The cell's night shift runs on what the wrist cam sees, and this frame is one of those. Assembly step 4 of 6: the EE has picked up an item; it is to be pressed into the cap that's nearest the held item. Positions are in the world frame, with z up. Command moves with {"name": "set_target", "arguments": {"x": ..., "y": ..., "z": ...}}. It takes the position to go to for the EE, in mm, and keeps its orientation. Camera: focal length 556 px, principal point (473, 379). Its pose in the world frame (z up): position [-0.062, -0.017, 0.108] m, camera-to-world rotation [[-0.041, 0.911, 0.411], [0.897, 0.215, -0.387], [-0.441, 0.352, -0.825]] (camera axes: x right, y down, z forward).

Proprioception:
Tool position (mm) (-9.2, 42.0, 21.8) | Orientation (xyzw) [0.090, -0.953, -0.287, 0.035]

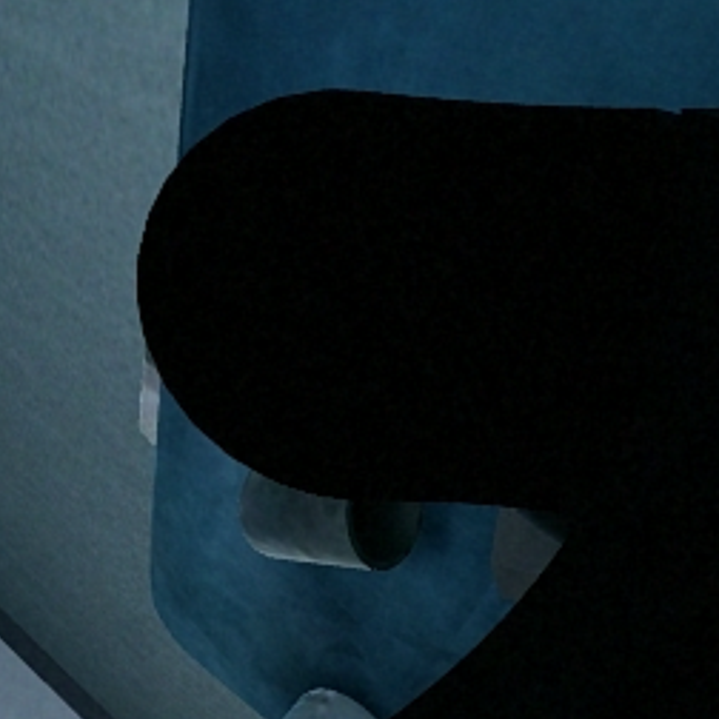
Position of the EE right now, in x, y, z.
(-9.2, 42.0, 21.8)
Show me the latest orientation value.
[0.090, -0.953, -0.287, 0.035]
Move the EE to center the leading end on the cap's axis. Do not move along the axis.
{"name": "set_target", "arguments": {"x": -12.7, "y": 40.9, "z": 18.8}}
